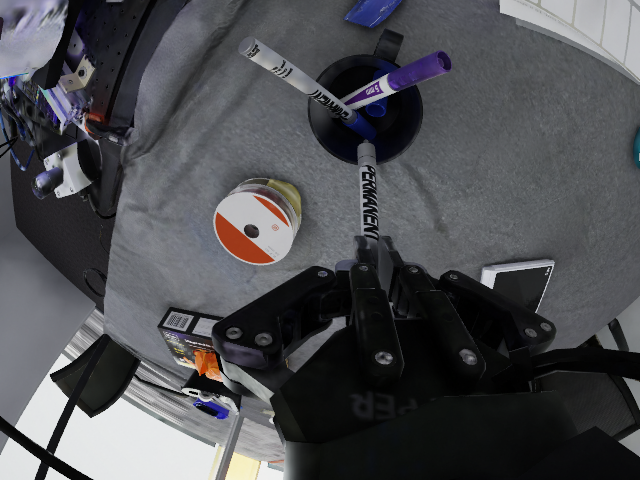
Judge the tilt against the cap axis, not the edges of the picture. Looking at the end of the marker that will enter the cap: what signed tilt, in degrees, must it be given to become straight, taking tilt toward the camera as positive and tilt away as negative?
4°
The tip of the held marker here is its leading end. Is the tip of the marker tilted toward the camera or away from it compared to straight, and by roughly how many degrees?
Away from the camera, 4°
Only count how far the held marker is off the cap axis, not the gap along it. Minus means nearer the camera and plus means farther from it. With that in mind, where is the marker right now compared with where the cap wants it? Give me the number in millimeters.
-4.6 mm
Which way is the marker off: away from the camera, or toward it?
toward
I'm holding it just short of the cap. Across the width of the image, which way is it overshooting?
To the left.
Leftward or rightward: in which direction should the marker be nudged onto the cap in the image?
Rightward
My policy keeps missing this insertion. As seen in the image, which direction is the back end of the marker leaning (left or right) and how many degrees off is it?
Right, 12 degrees
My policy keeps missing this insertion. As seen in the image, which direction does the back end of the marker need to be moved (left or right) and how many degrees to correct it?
Left, 12 degrees
